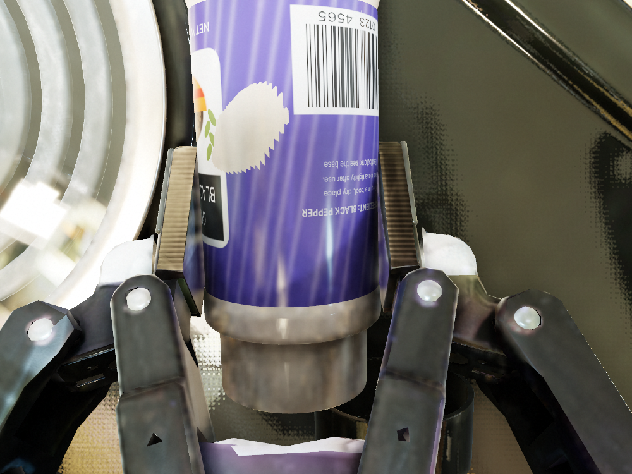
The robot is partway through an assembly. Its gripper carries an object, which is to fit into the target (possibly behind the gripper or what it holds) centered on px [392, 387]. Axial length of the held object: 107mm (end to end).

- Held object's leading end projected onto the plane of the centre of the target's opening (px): (295, 399)
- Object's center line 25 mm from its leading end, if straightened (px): (291, 289)
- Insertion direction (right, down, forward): [0.03, 0.98, 0.17]

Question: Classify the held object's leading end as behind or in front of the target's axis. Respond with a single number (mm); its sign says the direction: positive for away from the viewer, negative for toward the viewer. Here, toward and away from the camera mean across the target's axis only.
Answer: -7.1

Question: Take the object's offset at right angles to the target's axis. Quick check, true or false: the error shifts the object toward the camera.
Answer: True
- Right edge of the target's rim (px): (467, 386)
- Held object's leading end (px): (294, 380)
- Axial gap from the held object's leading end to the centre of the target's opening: 5.5 mm

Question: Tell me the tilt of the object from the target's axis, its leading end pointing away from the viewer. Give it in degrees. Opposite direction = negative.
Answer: 0
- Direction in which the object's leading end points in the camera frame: [0.02, 0.98, 0.18]

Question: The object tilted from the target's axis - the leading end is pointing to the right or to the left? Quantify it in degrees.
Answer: 1 deg left

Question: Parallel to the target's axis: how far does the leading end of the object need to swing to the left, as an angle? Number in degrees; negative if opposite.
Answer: -1
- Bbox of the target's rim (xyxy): [320, 359, 468, 422]
